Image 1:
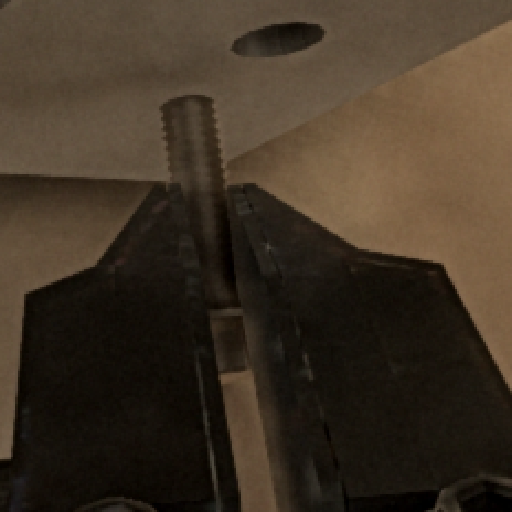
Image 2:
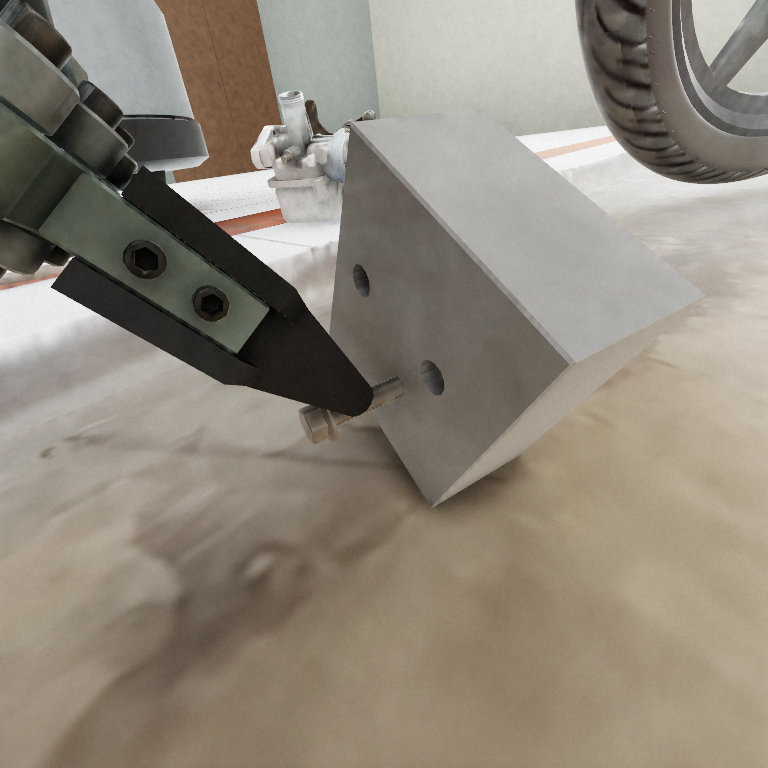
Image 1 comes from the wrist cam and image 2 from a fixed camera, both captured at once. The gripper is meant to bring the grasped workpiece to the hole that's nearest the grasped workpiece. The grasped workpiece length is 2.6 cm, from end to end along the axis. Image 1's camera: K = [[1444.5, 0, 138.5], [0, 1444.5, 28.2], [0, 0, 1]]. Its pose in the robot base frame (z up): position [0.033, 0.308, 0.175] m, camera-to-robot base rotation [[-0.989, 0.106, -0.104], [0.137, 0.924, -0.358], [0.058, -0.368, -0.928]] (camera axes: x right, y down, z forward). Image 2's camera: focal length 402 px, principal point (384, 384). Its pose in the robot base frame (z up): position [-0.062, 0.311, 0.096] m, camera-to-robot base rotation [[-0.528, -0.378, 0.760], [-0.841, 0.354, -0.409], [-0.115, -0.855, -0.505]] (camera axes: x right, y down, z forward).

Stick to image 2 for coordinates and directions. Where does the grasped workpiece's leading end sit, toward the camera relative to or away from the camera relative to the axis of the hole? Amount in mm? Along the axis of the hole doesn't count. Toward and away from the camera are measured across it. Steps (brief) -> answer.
Image 2: leading end at (400, 385), hole at (432, 377)
Image 1: leading end at (187, 102), hole at (278, 40)
Let g be the gap along the axis, d the offset away from image 2's camera, and s the offset downward in image 2
s ≈ -1.4 mm
In image 2 it looks 8.2 mm out along the axis: 0.86 g + 0.51 d = 8.2
In image 1 it looks -9.7 mm across the axis (right is positive): -0.92 d + 0.39 s = -9.7
Solving: g = 3.6 mm, d = 10.0 mm
=> 10.0 mm away
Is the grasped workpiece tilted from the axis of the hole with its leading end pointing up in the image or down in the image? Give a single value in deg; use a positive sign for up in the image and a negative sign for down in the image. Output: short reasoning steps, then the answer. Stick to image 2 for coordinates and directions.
Leading end at (400, 385)
20 mm back along its center line: (330, 415)
If it were straight, that would be at (330, 415)
The difference has a component of 0.1 px down in the image
At about 4.21 px/mm, that's 0.1 / 4.21 = 0.0 mm
Its tail end leans asin(0.0 / 20) = 0° that way
=> 0
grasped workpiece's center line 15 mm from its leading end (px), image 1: (209, 254)
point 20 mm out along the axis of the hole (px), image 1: (315, 244)
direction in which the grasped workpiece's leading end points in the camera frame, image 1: [-0.13, -0.93, 0.35]
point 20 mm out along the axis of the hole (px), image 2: (359, 409)
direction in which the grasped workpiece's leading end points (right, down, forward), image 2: [0.85, -0.36, 0.40]
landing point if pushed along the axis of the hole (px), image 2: (411, 380)
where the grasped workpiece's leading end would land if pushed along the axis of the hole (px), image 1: (181, 67)
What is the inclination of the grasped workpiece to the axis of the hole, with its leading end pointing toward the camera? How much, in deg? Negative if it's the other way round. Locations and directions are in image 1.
0
